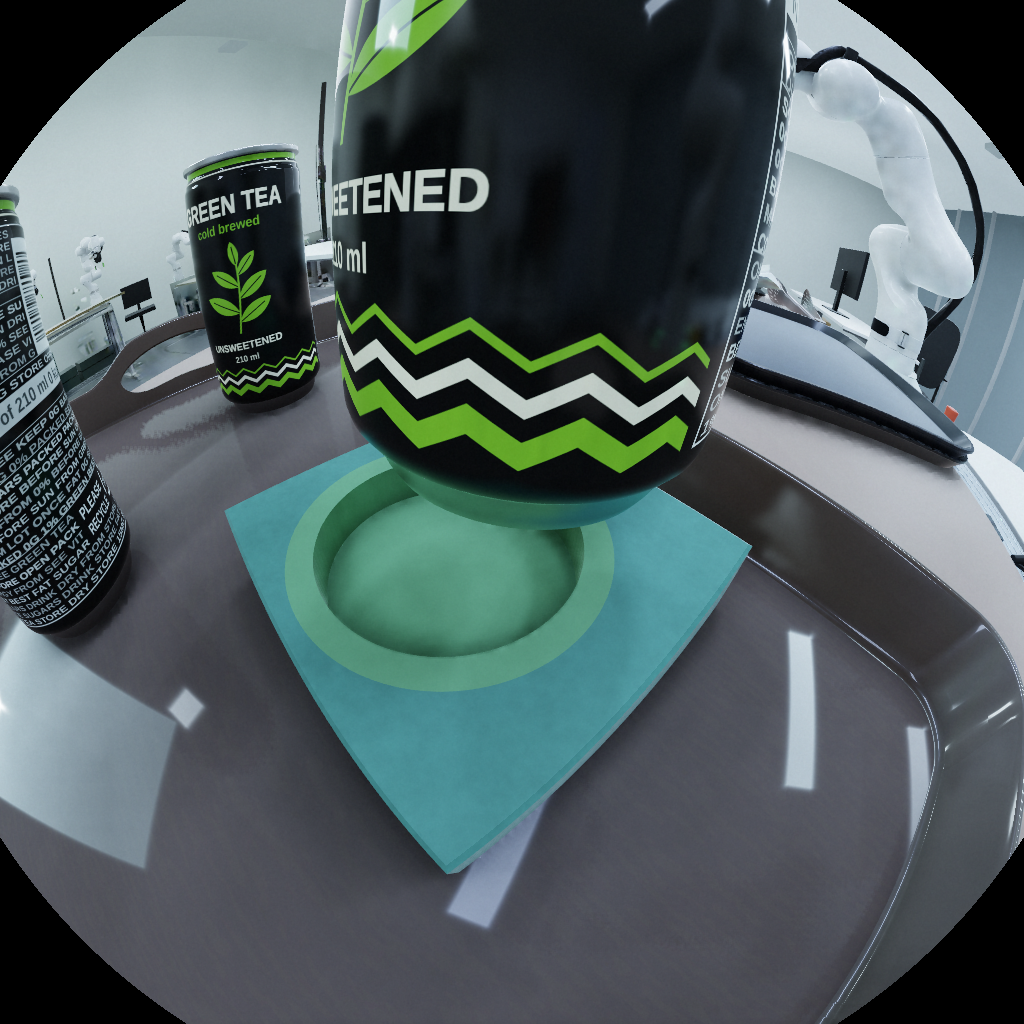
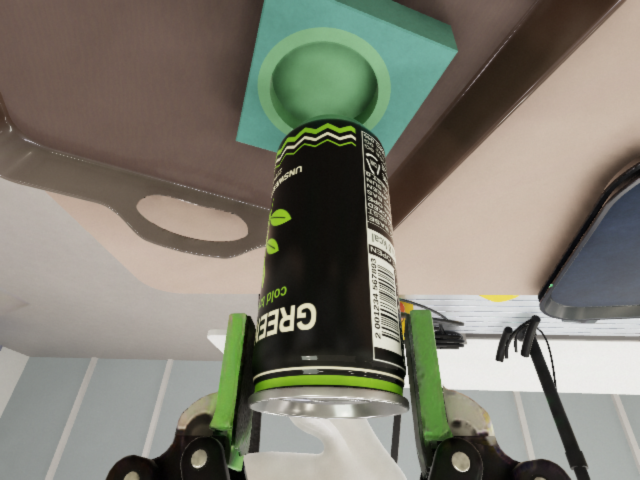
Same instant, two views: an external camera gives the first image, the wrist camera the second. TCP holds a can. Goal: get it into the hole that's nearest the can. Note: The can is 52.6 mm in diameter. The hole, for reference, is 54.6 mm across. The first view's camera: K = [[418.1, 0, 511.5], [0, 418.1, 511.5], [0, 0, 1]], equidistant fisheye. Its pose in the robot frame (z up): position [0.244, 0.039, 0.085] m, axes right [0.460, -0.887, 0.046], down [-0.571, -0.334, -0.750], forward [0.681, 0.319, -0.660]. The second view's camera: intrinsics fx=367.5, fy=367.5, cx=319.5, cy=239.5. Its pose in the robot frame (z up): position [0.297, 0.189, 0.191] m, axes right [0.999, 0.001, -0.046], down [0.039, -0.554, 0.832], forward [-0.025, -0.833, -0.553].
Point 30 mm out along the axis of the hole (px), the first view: (437, 396)
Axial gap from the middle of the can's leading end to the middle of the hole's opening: 24 mm
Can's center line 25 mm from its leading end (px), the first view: (542, 279)
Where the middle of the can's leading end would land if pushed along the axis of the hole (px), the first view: (515, 544)
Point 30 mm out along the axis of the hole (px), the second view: (321, 135)

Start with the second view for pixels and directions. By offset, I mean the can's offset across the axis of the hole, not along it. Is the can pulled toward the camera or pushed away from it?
pushed

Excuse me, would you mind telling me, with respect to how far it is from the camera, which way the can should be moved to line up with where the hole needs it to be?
Nearer the camera
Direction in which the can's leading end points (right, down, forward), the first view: [-0.09, 0.75, 0.65]

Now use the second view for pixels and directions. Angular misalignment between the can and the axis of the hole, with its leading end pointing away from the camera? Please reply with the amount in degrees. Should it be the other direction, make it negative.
-2

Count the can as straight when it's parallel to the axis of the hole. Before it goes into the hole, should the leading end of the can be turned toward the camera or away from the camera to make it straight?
away
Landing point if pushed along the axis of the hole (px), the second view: (332, 117)
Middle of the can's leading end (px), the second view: (330, 148)
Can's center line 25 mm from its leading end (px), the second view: (330, 187)
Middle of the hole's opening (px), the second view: (323, 95)

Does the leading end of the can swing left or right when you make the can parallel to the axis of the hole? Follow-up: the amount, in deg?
1° right
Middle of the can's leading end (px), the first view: (523, 437)
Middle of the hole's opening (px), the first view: (446, 534)
